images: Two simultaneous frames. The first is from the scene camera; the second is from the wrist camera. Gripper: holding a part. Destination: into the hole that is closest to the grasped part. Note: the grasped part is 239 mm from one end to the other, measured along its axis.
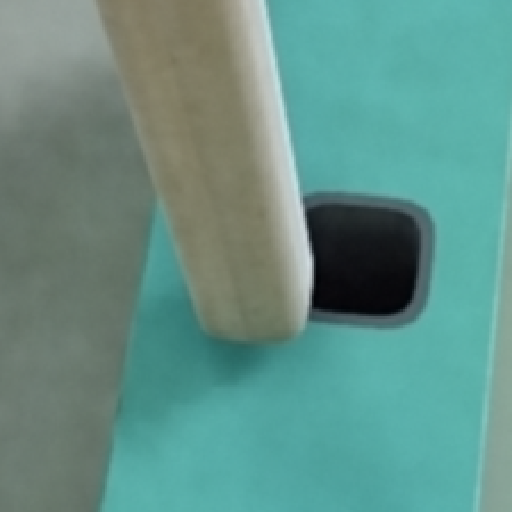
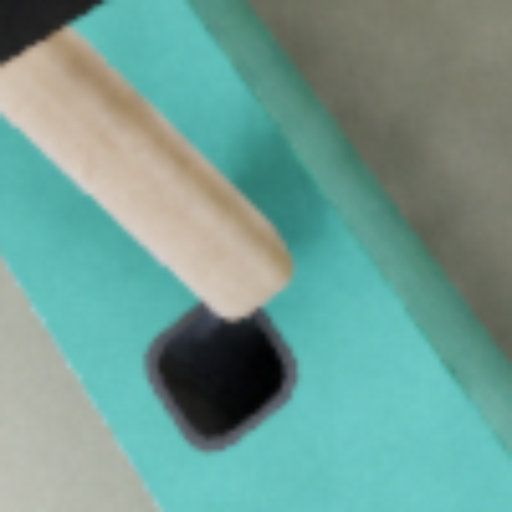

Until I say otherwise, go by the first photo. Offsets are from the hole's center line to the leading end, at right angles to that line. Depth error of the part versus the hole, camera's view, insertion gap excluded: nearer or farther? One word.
nearer
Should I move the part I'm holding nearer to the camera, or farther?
I should move it farther.
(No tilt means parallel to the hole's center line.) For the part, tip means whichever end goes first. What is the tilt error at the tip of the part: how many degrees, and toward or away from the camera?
9° away from the camera
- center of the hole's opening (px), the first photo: x=355, y=259
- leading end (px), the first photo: x=255, y=293
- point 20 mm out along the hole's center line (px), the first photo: x=356, y=115
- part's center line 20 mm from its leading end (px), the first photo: x=231, y=192
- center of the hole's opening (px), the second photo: x=220, y=369
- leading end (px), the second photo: x=245, y=268
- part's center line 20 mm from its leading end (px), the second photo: x=146, y=175
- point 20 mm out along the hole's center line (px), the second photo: x=135, y=314
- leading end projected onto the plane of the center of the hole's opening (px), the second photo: x=253, y=274
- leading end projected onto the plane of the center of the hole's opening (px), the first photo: x=256, y=305
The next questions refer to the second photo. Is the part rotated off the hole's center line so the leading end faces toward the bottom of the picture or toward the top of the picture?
down
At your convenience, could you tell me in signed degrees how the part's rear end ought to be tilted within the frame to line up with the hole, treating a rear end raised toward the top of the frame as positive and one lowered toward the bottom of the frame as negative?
-9°
